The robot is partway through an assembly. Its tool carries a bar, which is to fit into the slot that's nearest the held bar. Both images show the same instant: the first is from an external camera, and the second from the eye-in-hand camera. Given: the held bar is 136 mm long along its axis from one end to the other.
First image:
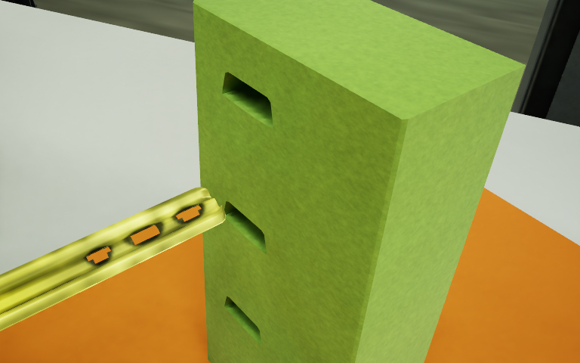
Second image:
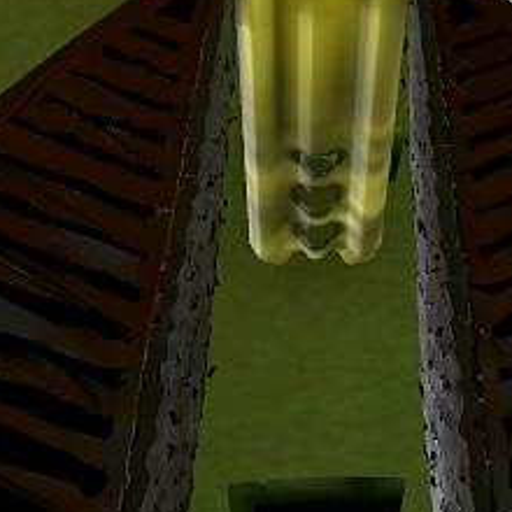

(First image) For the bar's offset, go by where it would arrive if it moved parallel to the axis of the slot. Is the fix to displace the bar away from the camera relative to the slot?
Yes

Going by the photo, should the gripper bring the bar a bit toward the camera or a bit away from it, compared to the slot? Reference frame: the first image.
A bit away from the camera, 9.0 mm.

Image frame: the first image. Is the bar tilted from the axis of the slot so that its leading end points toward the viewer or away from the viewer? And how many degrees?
8° toward

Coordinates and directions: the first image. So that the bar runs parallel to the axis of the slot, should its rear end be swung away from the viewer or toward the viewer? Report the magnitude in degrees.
8° toward
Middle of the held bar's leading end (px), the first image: (214, 200)
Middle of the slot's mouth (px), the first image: (244, 225)
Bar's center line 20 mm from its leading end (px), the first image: (135, 236)
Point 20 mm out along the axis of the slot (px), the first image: (176, 259)
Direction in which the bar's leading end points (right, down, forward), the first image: [0.81, -0.39, 0.43]
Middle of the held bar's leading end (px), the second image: (315, 255)
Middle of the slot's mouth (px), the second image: (322, 156)
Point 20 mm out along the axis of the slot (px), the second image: (306, 109)
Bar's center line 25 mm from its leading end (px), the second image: (317, 175)
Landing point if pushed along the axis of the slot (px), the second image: (322, 271)
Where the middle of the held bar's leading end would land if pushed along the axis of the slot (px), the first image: (244, 186)
